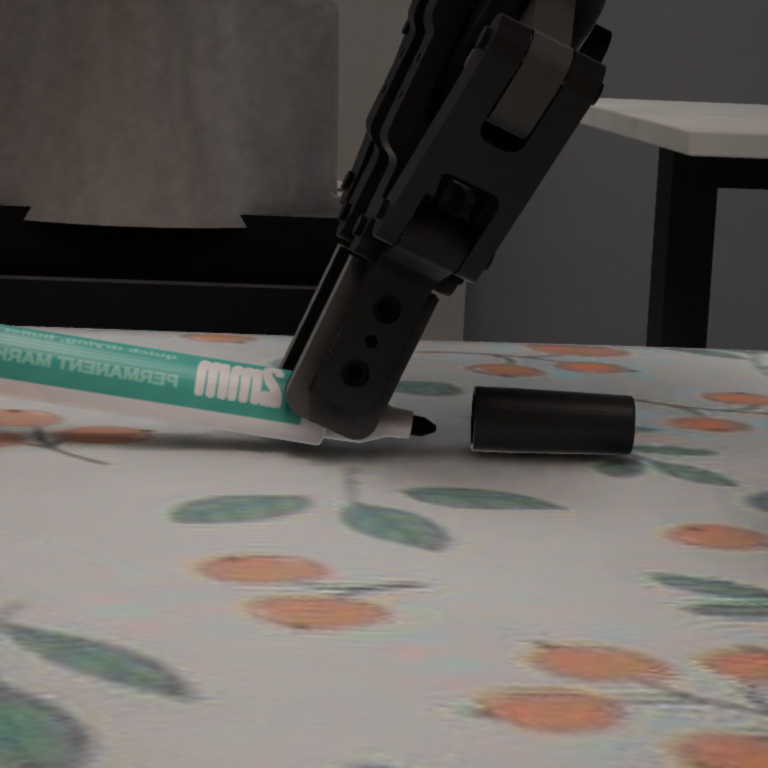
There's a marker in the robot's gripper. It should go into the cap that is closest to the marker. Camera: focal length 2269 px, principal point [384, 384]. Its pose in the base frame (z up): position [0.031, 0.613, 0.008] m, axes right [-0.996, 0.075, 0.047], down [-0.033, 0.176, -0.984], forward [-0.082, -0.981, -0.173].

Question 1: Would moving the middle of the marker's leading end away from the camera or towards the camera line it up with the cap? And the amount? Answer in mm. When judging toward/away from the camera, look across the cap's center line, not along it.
Can't tell exactly from this view: probably between 2.0 mm towards and 14.0 mm away. A closer look or another angle would help.
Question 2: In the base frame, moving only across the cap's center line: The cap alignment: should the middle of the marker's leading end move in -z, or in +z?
+z
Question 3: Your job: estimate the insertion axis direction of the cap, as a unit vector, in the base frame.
[-1.00, 0.06, 0.00]
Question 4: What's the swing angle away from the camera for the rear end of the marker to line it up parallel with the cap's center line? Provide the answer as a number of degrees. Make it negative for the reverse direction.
5
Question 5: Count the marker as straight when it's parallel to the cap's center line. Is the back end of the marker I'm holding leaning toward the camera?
Yes.
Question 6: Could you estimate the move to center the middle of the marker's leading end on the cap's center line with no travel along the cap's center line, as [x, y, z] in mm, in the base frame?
[-0.1, -1.7, 2.5]
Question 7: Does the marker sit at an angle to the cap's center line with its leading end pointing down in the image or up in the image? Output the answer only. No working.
down
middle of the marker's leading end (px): [435, 428]
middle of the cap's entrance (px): [473, 418]
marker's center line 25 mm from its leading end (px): [330, 412]
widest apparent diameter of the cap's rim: 55 px
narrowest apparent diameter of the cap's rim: 3 px
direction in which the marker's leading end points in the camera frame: [0.98, 0.16, 0.11]
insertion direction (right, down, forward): [1.00, 0.04, 0.02]
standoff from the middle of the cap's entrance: 8.7 mm
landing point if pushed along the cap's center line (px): [472, 430]
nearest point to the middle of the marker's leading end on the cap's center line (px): [435, 416]
